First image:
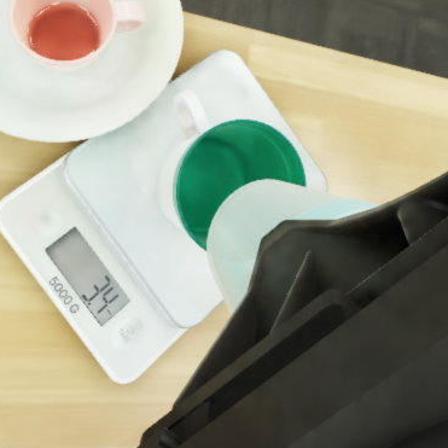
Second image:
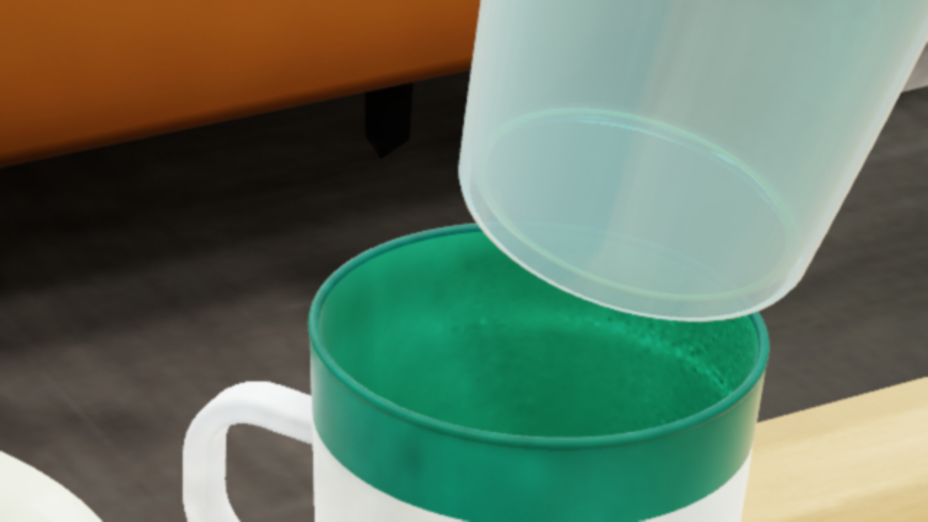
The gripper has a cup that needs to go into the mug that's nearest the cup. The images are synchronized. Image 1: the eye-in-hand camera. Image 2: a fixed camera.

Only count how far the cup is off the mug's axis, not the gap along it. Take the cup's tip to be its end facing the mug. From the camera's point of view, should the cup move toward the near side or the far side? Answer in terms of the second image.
Toward the far side.
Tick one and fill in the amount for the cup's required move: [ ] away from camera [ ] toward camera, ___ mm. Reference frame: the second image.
Away from camera, 17 mm
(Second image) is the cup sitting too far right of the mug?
yes
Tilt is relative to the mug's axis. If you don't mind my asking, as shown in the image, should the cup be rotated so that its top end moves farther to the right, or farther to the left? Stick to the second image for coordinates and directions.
Its top end should move 12° farther to the left.
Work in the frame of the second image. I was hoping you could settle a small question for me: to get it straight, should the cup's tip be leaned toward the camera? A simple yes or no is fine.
Yes
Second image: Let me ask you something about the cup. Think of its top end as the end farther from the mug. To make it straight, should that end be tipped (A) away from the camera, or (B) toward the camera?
A
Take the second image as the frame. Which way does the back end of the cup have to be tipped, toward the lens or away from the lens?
Away from the lens
